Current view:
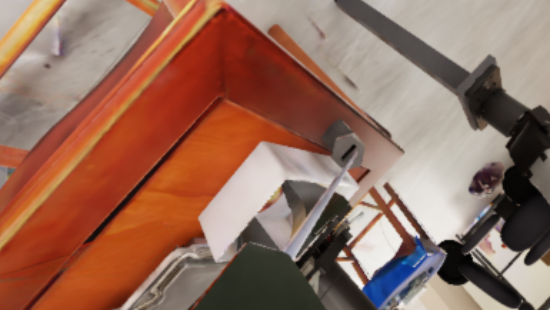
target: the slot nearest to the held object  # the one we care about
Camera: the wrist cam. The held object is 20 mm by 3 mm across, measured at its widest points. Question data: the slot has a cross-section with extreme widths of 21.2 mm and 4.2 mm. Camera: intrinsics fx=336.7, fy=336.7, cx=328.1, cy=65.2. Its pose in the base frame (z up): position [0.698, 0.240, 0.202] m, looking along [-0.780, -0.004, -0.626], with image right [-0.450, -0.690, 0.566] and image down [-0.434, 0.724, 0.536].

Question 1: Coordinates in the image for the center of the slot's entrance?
(347, 153)
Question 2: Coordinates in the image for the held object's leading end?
(350, 159)
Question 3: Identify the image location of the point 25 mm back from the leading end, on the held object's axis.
(348, 163)
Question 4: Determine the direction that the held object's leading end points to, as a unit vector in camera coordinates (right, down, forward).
[0.15, 0.14, 0.98]
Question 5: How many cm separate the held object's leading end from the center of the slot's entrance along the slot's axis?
Can't tell exactly from nearly end-on: probably 0.00 to 2.70 cm. A look from the side would help.
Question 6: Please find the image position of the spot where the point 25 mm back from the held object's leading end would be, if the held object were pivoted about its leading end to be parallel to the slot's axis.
(349, 164)
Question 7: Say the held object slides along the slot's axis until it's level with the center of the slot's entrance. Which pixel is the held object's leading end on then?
(350, 159)
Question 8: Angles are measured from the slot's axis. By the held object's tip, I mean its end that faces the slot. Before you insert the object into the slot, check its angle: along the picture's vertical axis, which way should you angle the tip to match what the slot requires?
Up
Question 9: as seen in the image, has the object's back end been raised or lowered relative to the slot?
it's been raised.
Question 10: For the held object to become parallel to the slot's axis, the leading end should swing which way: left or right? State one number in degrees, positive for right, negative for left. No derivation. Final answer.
-3
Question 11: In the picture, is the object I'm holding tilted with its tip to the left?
No
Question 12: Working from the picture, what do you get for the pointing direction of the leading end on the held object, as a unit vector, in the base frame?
[-0.89, -0.01, -0.45]
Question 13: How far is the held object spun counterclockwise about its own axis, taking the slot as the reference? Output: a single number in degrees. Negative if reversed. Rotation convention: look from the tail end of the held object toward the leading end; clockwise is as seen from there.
5
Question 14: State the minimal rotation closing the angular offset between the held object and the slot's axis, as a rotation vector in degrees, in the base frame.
[0, -3, 0]
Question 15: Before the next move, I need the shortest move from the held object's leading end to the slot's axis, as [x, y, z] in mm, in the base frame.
[3.0, -2.3, -5.2]
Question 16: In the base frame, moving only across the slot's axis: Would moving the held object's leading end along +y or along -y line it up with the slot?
-y
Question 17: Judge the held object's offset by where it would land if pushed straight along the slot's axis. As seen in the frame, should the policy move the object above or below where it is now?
Above
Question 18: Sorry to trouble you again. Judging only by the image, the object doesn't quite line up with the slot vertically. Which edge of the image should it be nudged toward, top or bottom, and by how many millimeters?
Top, 5.9 mm
